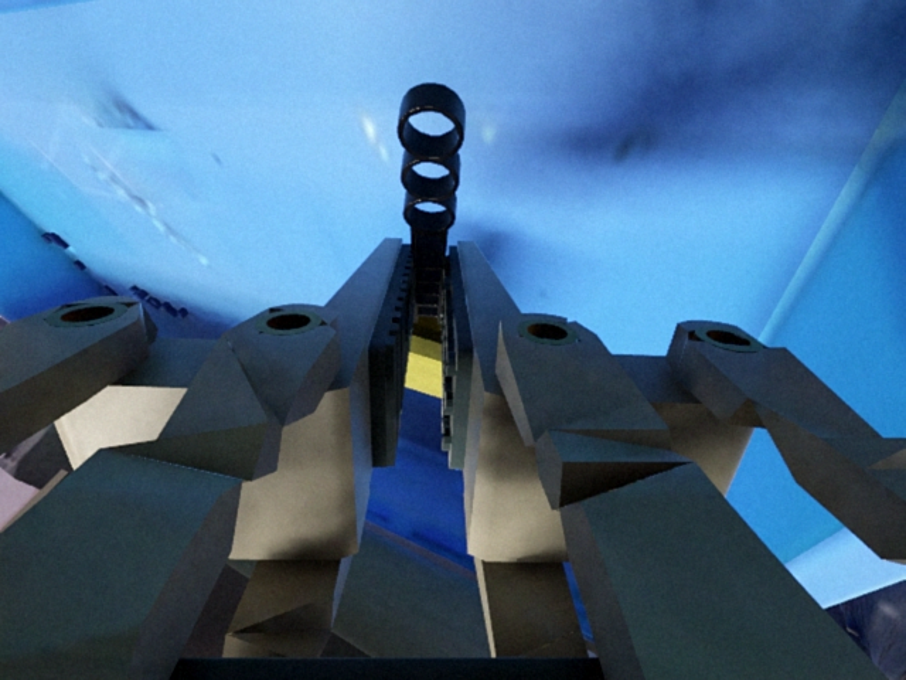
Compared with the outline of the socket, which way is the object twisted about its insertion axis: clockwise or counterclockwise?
It's twisted counterclockwise.
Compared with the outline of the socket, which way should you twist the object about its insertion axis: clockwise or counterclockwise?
Twist it clockwise.
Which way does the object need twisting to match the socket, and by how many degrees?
Clockwise, 14°
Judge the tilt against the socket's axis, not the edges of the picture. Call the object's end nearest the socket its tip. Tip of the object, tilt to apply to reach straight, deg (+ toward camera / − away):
-2°
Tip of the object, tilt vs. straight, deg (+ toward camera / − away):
2°
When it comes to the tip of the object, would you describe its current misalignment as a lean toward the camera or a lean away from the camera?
Toward
